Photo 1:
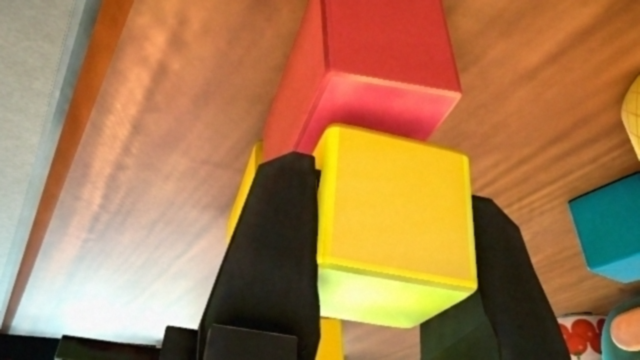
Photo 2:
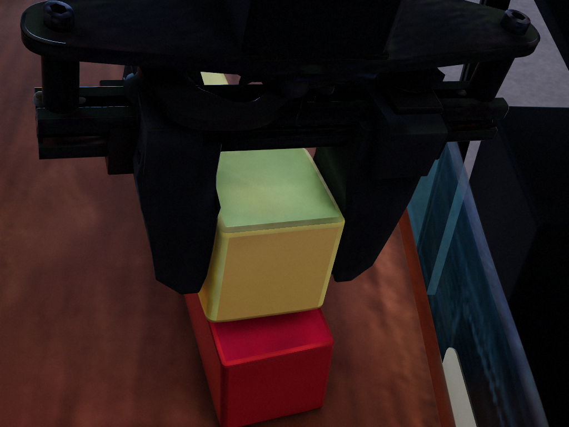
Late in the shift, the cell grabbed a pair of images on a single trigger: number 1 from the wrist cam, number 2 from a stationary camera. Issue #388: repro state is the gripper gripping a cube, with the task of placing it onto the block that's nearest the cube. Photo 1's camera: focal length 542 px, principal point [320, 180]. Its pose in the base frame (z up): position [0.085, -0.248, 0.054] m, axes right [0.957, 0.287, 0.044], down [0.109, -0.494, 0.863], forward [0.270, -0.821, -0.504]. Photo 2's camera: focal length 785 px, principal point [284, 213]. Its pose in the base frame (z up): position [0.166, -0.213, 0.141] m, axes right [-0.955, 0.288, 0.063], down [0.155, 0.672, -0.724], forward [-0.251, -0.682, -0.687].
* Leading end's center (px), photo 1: [375, 169]
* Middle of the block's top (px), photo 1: [347, 166]
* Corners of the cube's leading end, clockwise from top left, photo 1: [328, 116], [472, 149], [411, 211], [292, 187]
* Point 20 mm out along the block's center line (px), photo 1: [353, 244]
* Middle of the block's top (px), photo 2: [247, 263]
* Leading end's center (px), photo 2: [250, 276]
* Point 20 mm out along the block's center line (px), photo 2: [250, 209]
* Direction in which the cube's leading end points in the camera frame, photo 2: [-0.16, 0.76, 0.63]
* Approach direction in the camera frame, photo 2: [-0.06, 0.72, 0.69]
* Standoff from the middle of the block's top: 6.9 mm
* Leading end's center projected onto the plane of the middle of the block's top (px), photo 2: [249, 294]
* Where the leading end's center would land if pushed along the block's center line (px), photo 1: [372, 143]
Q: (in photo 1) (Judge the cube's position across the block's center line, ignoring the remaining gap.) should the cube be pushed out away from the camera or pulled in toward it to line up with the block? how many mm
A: pushed out away from the camera, 8.7 mm
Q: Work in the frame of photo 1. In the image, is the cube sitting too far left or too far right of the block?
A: Right
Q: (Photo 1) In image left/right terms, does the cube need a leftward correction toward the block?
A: Yes
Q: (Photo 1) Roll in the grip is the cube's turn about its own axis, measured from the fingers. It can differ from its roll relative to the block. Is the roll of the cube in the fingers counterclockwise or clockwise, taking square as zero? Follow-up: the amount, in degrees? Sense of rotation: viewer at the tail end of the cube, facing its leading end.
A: 1° counterclockwise
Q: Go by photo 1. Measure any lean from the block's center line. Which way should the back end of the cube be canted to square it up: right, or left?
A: It should be canted right.
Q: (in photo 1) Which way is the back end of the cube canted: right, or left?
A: It's canted left.
